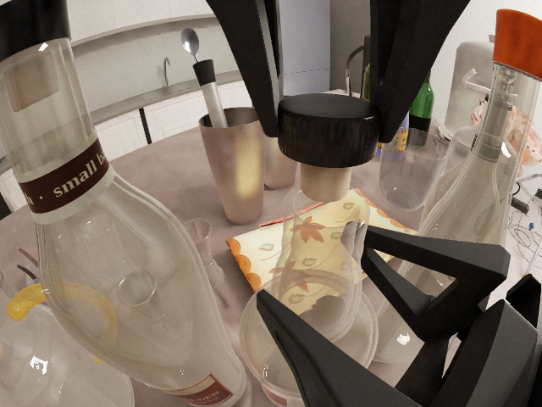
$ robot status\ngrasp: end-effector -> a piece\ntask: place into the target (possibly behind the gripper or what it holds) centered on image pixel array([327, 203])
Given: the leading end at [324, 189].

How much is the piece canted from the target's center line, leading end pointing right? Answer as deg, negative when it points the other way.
0
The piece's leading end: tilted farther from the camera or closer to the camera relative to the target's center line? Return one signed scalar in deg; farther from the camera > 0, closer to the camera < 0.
-1
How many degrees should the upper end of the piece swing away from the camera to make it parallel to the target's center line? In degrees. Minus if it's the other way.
-1
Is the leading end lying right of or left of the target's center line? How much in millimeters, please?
left, 1.4 mm
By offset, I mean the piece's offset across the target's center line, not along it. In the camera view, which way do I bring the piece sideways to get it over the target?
To the right
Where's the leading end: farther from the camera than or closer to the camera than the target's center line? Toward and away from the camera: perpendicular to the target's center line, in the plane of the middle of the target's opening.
closer
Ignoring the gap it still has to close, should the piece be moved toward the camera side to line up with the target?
No
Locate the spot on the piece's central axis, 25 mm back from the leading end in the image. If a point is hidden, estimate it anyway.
[329, 111]
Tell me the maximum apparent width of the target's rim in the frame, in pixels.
68 px
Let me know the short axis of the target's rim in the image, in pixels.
41 px
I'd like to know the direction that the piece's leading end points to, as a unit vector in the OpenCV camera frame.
[0.05, 0.80, 0.60]
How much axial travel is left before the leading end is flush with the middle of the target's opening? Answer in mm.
6.9 mm
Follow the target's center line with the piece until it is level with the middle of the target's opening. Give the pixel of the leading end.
[322, 206]
